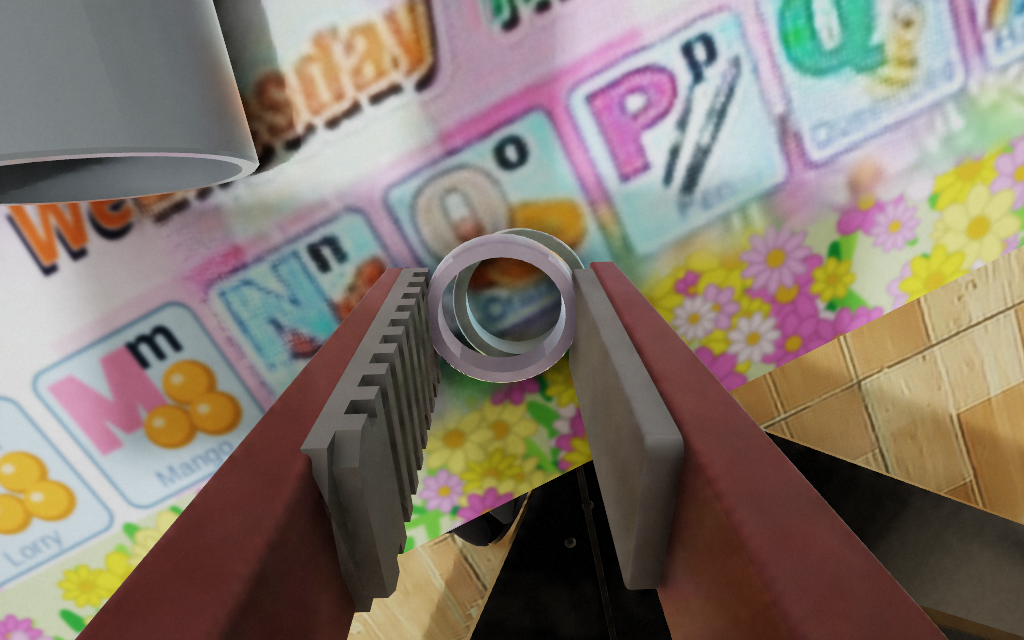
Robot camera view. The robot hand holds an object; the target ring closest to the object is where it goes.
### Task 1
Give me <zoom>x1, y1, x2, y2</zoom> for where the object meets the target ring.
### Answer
<zoom>370, 110, 680, 420</zoom>
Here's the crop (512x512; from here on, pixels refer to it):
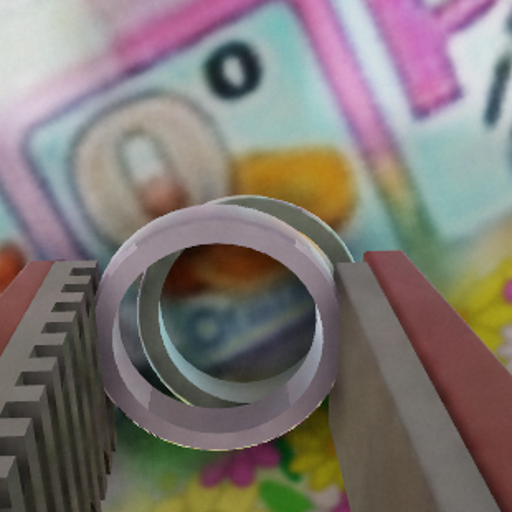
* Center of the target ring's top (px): (252, 313)
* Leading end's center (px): (217, 323)
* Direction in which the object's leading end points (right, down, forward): [-0.02, -0.43, 0.90]
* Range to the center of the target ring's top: 8.0 cm
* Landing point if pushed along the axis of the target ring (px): (214, 312)
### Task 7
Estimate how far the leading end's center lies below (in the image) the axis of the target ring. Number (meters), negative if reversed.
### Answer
-0.0002
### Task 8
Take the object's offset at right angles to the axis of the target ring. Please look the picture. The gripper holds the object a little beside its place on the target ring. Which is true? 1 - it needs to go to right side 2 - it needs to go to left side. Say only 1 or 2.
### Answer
1
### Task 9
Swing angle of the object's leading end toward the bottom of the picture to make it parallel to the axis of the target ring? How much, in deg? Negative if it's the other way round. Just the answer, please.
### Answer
+13
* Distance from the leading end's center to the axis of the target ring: 0.0040 m
